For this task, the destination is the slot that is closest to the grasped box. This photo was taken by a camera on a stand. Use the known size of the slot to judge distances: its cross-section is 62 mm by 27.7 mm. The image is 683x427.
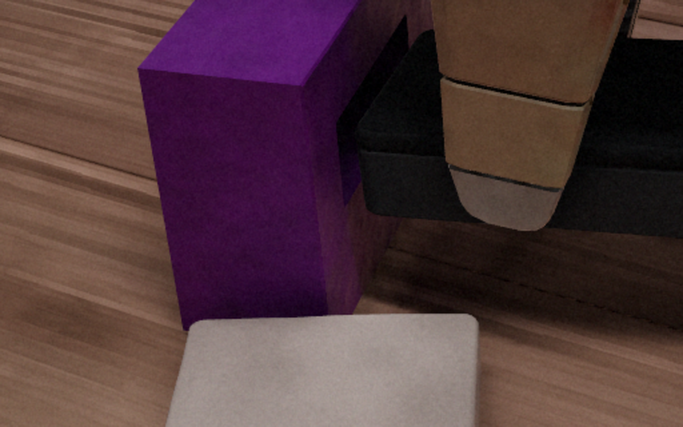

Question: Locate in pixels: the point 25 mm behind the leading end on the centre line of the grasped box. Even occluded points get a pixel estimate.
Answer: (477, 123)
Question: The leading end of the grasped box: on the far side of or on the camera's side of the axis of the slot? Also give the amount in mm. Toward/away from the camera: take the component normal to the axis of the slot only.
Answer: 4.0 mm to the camera's side
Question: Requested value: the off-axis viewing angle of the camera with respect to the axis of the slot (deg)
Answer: 72.3
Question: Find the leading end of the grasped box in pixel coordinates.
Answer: (391, 118)
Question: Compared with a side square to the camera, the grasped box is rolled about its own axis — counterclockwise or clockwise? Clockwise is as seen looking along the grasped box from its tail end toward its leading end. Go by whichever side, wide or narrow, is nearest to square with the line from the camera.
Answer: Counterclockwise
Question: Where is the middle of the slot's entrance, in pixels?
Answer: (376, 107)
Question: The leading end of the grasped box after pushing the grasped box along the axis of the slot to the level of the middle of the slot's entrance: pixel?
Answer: (371, 115)
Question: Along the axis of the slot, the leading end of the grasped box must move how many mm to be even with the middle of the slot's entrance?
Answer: 6.0 mm
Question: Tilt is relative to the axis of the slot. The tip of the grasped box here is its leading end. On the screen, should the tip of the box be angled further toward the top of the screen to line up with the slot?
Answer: Yes
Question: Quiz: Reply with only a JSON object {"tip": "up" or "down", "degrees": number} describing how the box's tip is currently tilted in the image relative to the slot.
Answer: {"tip": "down", "degrees": 2.6}
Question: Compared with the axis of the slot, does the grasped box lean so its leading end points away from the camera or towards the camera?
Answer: Away
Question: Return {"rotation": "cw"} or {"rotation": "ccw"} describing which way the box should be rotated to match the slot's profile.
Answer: {"rotation": "ccw"}
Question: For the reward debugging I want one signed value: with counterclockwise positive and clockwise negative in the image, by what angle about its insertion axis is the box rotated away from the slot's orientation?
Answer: -1.5°
